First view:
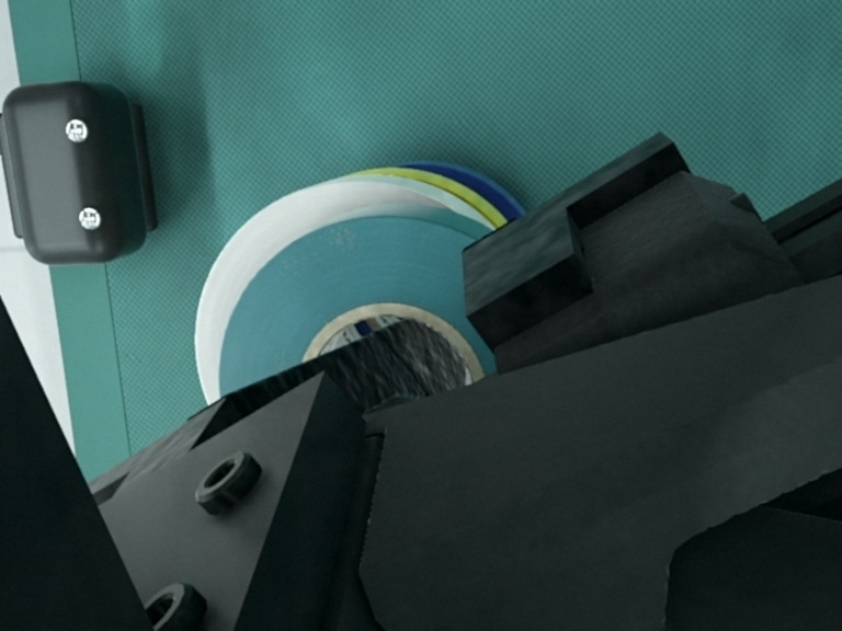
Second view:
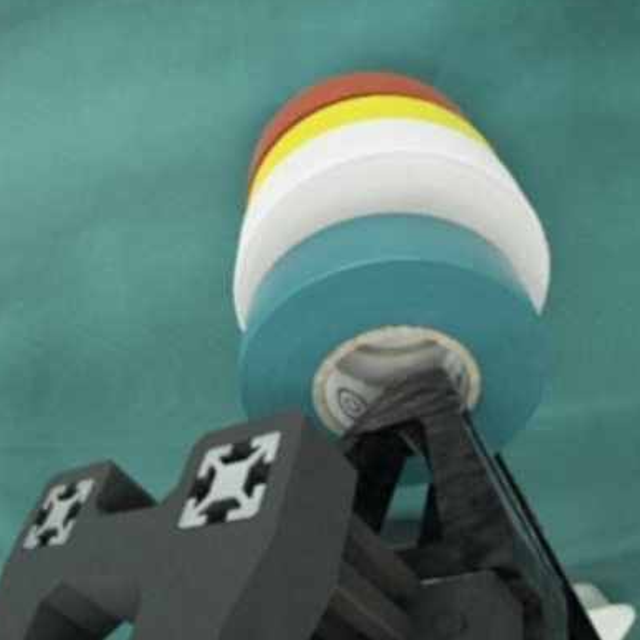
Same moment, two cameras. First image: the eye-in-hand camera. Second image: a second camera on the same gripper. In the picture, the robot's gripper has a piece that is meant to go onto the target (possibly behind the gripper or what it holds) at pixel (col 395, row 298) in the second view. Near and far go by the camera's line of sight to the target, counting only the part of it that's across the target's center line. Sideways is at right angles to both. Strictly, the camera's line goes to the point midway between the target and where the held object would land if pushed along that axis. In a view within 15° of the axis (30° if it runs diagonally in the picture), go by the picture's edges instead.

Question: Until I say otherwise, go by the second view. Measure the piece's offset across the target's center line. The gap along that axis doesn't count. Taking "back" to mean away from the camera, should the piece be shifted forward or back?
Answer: forward

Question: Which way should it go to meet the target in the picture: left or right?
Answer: Right

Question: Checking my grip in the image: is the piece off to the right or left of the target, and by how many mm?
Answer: Left, 3.3 mm

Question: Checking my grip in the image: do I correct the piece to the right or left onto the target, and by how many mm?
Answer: Right, 3.3 mm
